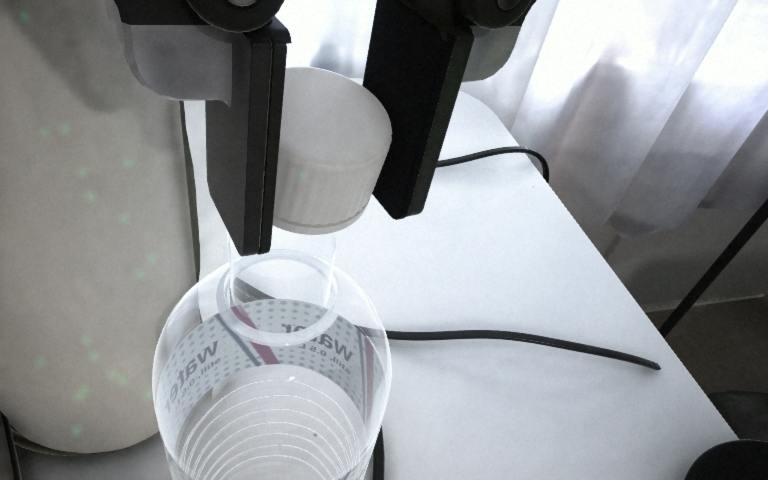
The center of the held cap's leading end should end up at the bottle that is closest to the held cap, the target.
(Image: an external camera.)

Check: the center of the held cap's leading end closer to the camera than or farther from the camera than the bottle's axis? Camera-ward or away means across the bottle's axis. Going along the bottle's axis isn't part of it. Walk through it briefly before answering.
Lower end at x=304, y=180, bottle at x=284, y=239
Gap along the axis ≈ 11.9 mm
Pushed straight on, it lands at x=301, y=224
Its miss has a component of 16.6 px farther from the camera
Scale that way ≈ 3.15 px/mm
Offset = 16.6 / 3.15 = 5.3 mm
Final answer: Farther
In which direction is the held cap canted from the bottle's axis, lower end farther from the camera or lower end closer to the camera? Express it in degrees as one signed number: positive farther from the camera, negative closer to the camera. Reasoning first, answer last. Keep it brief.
Lower end at x=304, y=180
10 mm back along its center line: x=313, y=144
If it were straight, that would be at x=307, y=138
The difference has a component of 4.9 px closer to the camera
At about 2.9 px/mm, that's 4.9 / 2.9 = 1.7 mm
Its tail end leans asin(1.7 / 10) = 10° that way, so its lower end points farther from the camera
Final answer: 10
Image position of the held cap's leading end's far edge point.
x=307, y=135
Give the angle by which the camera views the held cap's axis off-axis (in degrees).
44°
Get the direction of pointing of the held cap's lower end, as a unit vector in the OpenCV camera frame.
[-0.28, 0.59, 0.76]
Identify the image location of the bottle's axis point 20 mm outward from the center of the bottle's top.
x=287, y=161
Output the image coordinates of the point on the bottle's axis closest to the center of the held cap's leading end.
x=286, y=195
